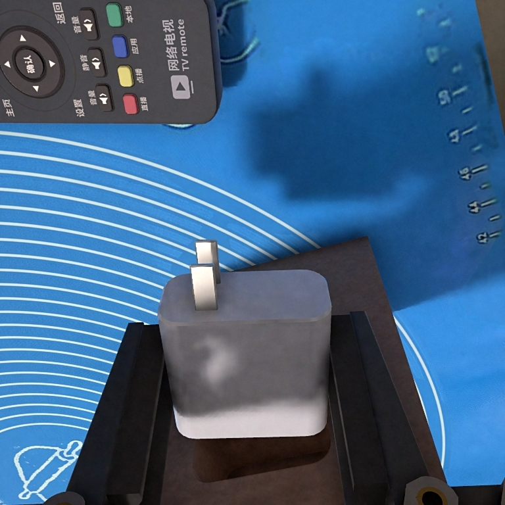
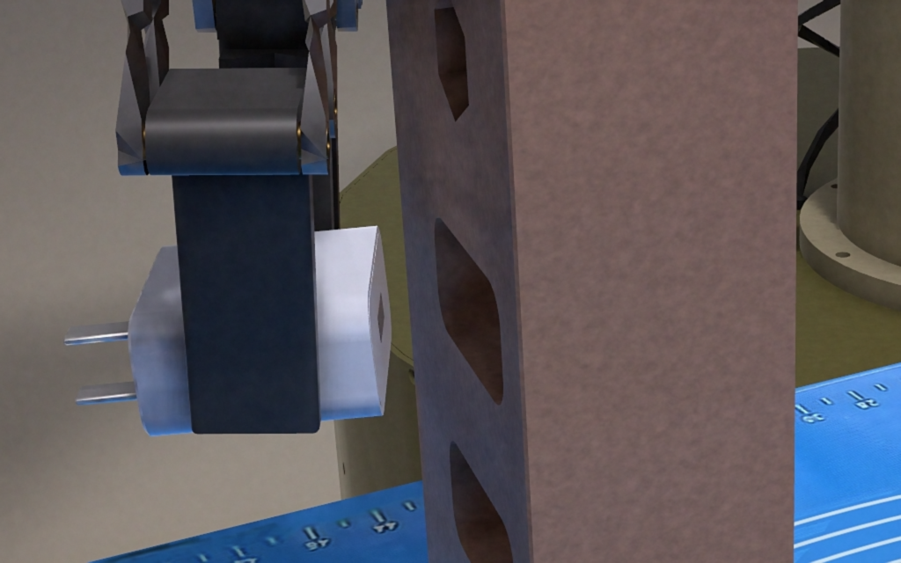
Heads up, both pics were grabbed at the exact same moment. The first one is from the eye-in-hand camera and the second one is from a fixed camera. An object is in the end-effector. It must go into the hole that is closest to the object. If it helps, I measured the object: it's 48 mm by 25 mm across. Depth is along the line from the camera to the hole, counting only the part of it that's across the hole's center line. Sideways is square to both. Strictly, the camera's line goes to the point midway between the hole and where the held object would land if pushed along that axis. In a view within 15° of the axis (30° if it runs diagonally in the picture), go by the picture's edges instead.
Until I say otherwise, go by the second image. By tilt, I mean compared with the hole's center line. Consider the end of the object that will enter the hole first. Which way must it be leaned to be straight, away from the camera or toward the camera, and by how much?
Away from the camera, 15.2°
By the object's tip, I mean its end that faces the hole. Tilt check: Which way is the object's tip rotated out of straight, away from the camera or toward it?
The tip is rotated 15.2° toward the camera.
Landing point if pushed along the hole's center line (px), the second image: [463, 303]
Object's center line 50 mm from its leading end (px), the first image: [243, 280]
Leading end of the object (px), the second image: [381, 317]
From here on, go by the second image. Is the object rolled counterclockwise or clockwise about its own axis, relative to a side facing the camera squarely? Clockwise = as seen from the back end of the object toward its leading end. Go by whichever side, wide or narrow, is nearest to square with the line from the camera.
Clockwise
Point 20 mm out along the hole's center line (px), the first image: [241, 402]
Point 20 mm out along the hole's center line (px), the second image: [368, 323]
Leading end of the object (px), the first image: [251, 406]
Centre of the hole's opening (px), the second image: [467, 307]
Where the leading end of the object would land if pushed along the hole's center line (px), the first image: [266, 437]
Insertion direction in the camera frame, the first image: [0.31, 0.79, 0.52]
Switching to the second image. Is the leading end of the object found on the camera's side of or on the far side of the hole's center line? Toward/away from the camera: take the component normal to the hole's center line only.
Far side
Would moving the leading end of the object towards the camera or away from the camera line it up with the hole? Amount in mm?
Towards, 2.4 mm
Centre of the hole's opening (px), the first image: [259, 439]
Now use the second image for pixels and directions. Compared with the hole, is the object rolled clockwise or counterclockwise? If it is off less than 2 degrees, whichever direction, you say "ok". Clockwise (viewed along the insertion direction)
ok
